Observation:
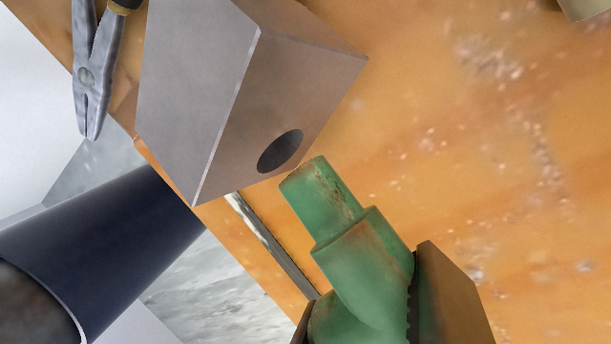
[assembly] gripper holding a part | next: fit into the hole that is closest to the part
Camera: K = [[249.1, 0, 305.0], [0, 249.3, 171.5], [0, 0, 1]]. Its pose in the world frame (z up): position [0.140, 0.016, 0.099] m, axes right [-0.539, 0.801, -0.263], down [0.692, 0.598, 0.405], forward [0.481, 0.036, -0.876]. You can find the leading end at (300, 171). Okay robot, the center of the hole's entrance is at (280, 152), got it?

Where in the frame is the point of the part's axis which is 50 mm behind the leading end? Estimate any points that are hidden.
(391, 294)
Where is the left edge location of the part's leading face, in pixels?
(277, 188)
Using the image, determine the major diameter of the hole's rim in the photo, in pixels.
60 px
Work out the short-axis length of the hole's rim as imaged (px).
24 px
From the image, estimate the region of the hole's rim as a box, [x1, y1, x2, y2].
[256, 128, 303, 173]
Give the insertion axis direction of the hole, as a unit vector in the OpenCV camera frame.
[-0.66, -0.70, 0.27]
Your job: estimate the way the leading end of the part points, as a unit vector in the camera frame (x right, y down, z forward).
[-0.59, -0.79, 0.16]
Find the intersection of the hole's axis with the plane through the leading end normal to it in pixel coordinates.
(302, 175)
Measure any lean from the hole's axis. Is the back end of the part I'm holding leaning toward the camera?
No.
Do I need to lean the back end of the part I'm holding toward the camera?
Yes.
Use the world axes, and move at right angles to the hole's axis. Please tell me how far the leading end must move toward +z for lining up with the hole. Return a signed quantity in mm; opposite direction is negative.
-5
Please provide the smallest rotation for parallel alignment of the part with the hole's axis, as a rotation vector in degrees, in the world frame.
[2, -3, 8]
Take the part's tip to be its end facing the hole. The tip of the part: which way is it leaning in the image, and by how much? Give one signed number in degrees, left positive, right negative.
-6°
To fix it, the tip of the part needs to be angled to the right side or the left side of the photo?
It needs to be angled to the left side.
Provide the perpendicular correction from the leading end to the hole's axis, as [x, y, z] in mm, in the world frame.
[3.7, 1.9, -5.1]
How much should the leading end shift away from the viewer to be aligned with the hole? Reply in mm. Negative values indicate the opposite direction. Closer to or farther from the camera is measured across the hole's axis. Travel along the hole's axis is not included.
+7
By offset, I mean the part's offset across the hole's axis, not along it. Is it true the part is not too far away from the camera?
Yes
